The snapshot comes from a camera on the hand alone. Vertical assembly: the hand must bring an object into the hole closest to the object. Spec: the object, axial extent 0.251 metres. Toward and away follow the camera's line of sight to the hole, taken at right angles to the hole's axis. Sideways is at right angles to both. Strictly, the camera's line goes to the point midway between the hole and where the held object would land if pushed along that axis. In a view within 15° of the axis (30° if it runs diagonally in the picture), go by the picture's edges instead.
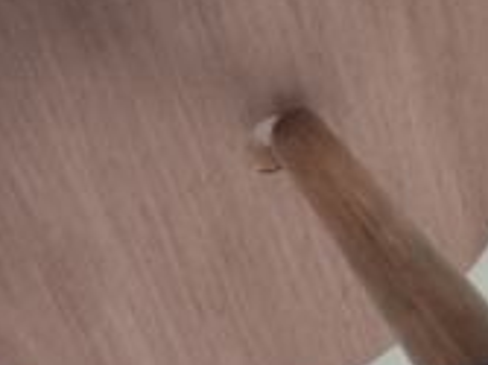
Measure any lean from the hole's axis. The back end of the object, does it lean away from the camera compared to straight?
No
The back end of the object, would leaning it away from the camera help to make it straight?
Yes
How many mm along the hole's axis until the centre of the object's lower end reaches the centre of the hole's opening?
3.5 mm
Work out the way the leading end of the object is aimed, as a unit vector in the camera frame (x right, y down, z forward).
[-0.24, -0.14, 0.96]
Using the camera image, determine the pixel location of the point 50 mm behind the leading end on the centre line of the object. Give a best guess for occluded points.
(351, 206)
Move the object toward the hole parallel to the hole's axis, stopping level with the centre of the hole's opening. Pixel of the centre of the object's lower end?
(290, 128)
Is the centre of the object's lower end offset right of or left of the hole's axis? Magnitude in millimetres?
Right, 4.8 mm
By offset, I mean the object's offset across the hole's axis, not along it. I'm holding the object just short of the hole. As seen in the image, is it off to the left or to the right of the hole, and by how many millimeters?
To the right, 4.8 mm
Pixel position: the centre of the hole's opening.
(275, 144)
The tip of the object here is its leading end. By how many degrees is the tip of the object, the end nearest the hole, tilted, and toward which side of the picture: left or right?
2° to the right
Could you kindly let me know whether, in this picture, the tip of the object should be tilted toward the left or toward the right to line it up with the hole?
The tip should be tilted toward the left.
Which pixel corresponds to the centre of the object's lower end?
(297, 135)
